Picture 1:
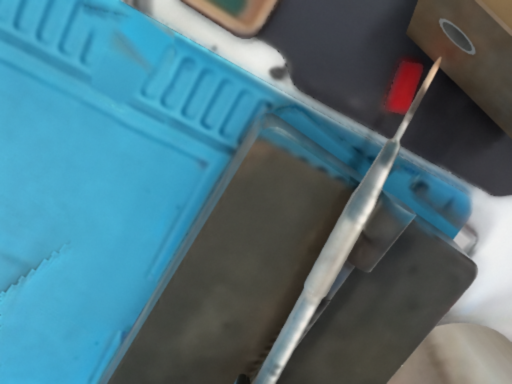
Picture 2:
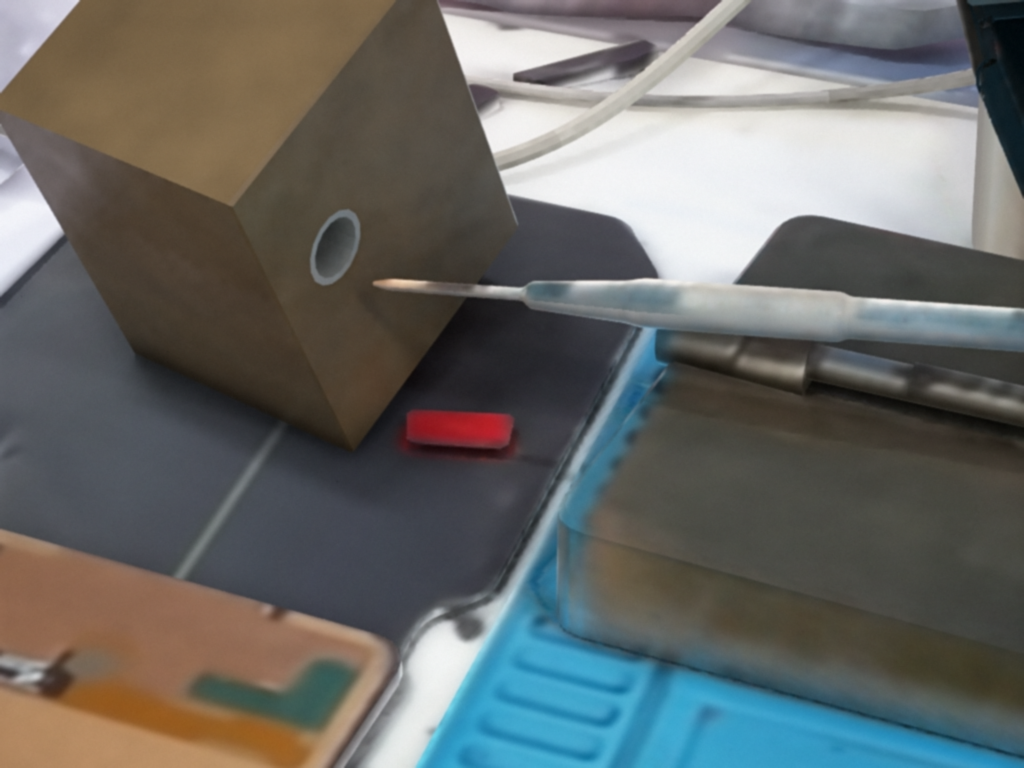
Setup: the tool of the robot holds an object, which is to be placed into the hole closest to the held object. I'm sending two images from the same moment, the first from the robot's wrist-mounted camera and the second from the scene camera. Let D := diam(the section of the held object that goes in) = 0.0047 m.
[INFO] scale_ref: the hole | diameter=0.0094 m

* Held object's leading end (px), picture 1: (441, 56)
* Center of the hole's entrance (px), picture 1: (456, 36)
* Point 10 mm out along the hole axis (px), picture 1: (424, 67)
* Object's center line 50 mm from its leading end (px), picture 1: (349, 226)
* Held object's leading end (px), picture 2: (373, 283)
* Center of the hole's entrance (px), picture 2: (335, 247)
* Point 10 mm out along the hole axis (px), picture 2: (389, 269)
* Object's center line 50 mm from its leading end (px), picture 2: (698, 306)
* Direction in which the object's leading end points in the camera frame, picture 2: [-0.95, -0.08, 0.31]
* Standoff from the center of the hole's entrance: 4.0 mm
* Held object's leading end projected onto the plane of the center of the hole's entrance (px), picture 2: (352, 274)
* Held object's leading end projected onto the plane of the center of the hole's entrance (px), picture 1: (453, 45)

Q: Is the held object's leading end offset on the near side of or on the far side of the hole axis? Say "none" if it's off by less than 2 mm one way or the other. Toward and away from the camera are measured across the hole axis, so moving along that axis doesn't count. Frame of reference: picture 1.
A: Far side

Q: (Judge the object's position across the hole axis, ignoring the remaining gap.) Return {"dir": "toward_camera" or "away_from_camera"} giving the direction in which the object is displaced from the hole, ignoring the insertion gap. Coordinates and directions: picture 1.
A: {"dir": "away_from_camera"}

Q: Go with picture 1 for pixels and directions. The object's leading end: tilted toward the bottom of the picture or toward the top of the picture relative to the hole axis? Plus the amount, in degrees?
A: Up, 19.5°

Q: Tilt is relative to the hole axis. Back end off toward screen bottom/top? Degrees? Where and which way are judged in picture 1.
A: Toward screen bottom, 19.5°
